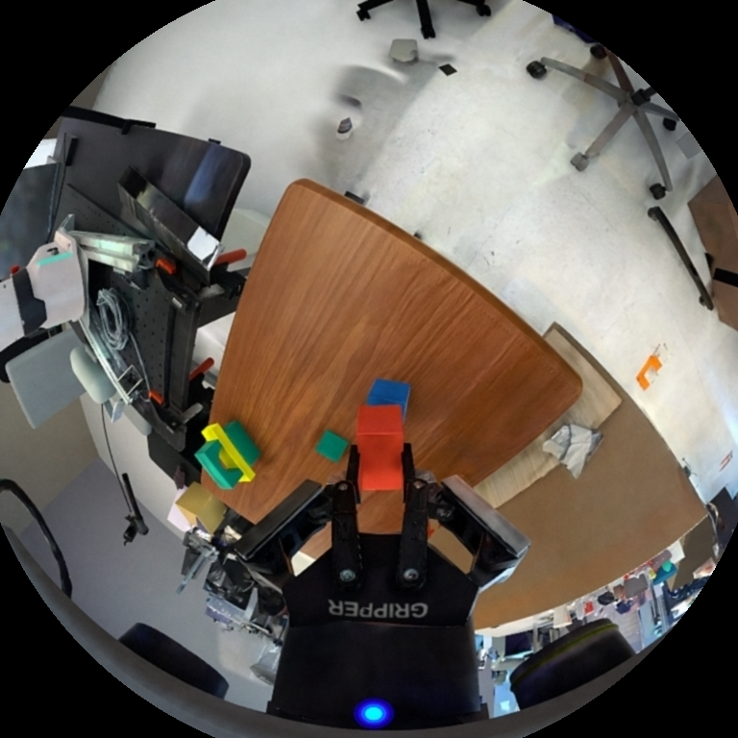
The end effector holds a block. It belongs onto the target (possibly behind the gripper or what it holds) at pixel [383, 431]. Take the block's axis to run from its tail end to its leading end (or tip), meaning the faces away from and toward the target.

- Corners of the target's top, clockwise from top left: (366, 396), (406, 402), (397, 461), (364, 455)
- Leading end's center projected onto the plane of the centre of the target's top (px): (382, 429)
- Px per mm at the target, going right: 1.3
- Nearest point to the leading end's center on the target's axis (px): (381, 437)
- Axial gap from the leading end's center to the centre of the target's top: 7 mm
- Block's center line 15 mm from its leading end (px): (380, 450)
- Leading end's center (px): (380, 435)

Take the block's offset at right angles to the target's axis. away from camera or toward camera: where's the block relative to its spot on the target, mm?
toward camera, 2 mm

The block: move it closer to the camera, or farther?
Farther

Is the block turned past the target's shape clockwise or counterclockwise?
counterclockwise

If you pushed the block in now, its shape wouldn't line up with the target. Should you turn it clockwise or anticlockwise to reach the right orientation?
Turn it clockwise.

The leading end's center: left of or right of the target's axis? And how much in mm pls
Left, 1 mm

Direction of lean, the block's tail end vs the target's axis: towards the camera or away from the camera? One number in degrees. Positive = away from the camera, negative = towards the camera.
1

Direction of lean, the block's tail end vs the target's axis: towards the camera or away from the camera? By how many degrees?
Away, 1 degree
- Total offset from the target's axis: 2 mm
